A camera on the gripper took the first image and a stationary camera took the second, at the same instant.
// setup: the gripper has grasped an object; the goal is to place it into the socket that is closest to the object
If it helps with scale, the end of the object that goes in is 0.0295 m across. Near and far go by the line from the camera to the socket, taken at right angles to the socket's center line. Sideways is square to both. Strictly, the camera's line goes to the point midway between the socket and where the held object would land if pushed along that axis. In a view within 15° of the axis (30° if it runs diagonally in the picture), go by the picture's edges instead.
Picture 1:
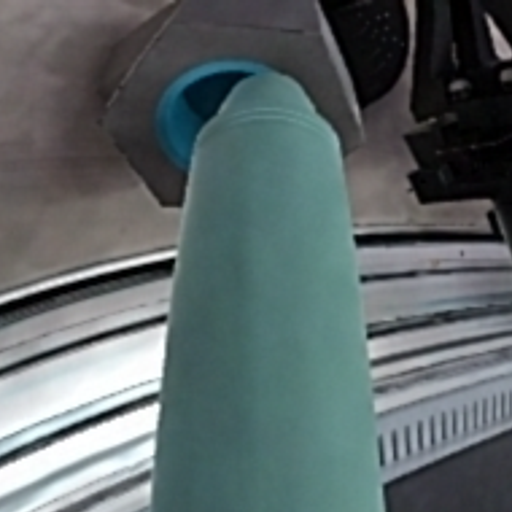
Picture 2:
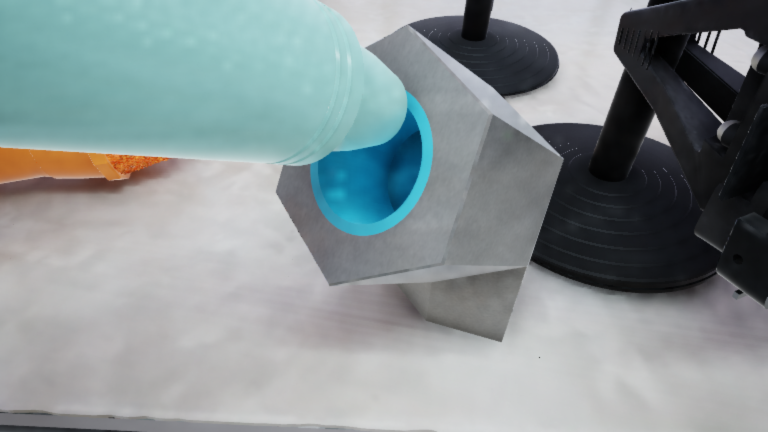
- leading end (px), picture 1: (267, 99)
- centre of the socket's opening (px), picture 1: (232, 124)
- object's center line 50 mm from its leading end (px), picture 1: (265, 221)
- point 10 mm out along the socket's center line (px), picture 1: (229, 139)
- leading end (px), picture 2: (378, 108)
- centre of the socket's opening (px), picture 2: (366, 158)
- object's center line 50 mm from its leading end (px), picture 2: (188, 54)
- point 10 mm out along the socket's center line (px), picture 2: (338, 150)
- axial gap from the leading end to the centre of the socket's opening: 3.0 mm
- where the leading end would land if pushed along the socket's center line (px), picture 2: (385, 112)
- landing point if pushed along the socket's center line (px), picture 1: (267, 95)
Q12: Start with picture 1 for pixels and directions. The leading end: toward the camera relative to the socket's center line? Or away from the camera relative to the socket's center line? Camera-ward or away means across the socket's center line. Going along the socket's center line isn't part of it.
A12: toward
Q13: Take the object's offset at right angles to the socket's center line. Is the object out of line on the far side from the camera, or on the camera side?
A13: On the camera side, 9.4 mm.
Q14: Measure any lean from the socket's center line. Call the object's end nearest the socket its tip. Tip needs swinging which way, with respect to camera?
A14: Away from the camera.
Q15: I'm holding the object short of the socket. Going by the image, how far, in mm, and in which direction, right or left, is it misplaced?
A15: 7.4 mm, right
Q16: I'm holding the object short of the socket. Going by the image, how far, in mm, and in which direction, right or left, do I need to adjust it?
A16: 7.4 mm, left
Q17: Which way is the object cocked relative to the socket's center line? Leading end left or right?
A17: left
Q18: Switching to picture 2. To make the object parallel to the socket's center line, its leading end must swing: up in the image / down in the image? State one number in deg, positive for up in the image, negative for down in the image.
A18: -5
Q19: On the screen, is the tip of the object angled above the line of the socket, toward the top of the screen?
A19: Yes
